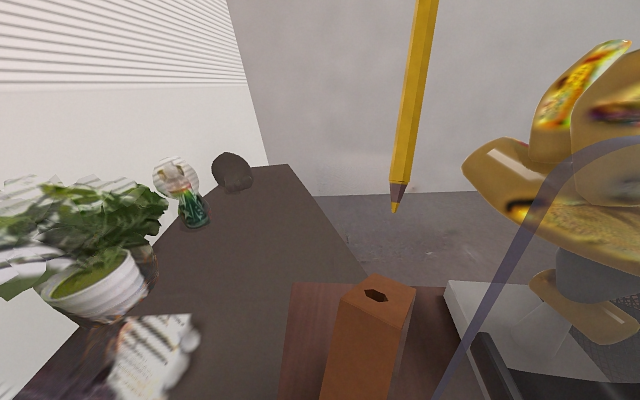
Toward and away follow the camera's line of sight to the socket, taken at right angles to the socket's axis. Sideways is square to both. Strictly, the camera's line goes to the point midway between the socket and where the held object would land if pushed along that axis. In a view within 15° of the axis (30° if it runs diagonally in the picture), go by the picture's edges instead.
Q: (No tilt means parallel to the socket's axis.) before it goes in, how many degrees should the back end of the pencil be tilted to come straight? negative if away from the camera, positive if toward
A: -6°

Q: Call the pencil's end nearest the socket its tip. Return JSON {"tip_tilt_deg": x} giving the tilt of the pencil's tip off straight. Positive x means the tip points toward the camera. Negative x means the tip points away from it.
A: {"tip_tilt_deg": -6}

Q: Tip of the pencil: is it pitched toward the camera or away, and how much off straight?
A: Away, 6°

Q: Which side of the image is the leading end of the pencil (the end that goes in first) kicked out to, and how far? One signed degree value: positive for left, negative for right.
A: -3°

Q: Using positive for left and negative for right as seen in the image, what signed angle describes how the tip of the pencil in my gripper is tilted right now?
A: -3°

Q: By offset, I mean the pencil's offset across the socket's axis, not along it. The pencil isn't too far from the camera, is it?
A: Yes, it is.

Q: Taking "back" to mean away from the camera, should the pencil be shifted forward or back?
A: forward
